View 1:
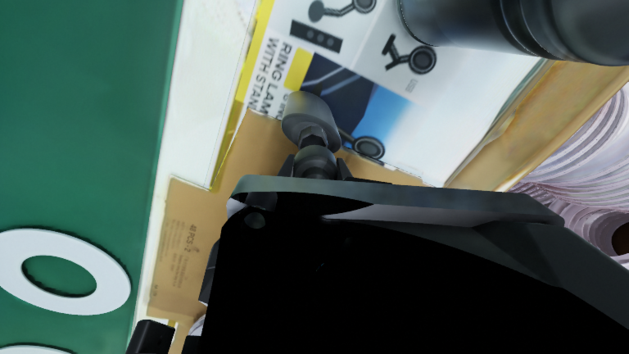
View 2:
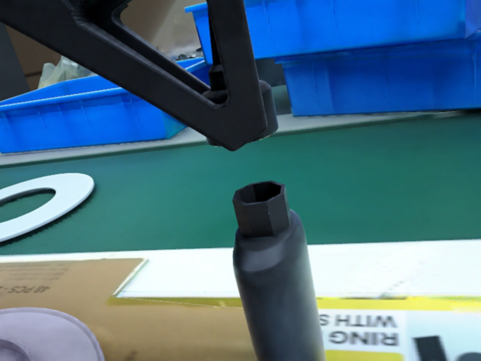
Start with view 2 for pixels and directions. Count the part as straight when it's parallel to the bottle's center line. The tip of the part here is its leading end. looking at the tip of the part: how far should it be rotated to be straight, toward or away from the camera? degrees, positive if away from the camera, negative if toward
+2°

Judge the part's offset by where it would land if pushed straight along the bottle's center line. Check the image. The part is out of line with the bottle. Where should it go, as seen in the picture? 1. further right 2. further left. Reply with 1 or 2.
1
